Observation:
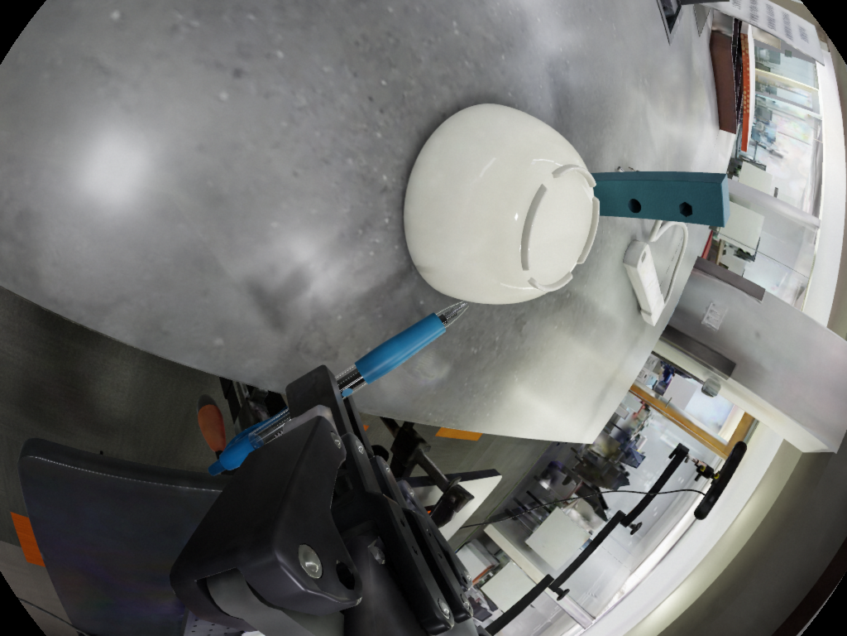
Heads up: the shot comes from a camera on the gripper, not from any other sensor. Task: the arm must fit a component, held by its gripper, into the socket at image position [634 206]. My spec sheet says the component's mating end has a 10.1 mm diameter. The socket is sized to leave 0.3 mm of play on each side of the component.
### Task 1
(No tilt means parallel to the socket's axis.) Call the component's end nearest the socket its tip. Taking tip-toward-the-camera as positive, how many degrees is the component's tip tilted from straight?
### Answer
9 degrees
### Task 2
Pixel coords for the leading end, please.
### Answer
[466, 303]
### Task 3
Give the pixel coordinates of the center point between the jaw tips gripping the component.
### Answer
[317, 389]
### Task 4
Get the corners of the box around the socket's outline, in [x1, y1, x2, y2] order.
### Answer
[627, 198, 641, 213]
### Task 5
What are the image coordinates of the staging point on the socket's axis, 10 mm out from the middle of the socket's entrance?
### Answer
[628, 210]
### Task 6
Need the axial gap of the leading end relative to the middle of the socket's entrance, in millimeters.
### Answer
153.0 mm
